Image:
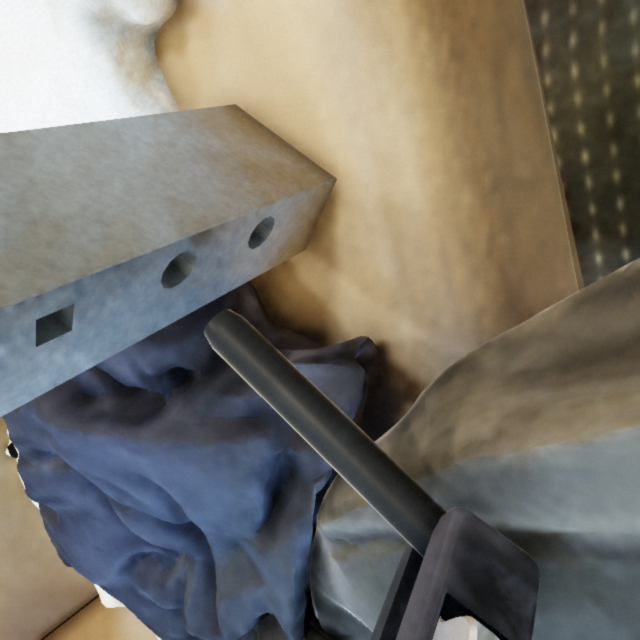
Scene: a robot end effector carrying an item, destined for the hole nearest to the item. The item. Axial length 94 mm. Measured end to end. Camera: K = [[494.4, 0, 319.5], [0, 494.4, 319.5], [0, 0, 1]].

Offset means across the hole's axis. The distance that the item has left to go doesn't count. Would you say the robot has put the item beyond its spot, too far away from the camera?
No
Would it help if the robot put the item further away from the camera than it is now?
Yes
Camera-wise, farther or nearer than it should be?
Nearer
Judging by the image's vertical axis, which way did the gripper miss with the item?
Down
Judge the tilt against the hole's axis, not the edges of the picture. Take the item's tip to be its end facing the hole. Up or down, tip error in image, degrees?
Up 4°
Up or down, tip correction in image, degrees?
Down 4°
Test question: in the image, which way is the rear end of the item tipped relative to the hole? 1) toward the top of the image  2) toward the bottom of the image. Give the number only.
2
